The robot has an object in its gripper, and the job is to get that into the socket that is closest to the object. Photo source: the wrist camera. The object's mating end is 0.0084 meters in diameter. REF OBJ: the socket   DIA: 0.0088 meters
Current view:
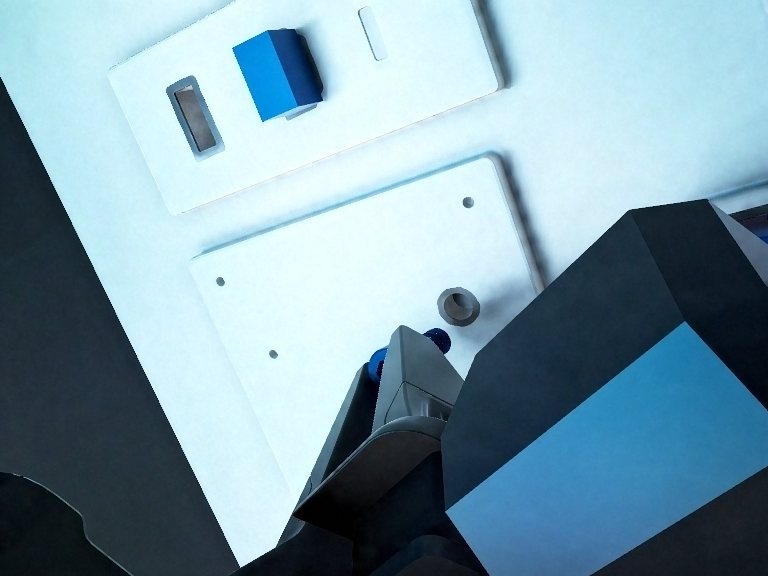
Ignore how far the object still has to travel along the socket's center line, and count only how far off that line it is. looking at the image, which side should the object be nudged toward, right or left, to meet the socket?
right

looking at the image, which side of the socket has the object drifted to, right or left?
left

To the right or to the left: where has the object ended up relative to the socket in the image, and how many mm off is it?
To the left, 2.9 mm

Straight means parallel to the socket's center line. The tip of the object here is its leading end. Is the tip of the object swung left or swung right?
It's swung right.

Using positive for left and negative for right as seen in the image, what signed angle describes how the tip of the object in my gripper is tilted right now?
-12°

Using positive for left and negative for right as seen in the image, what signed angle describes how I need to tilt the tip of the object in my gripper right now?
12°

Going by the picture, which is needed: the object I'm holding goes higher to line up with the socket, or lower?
higher

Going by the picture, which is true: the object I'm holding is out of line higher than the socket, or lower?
lower
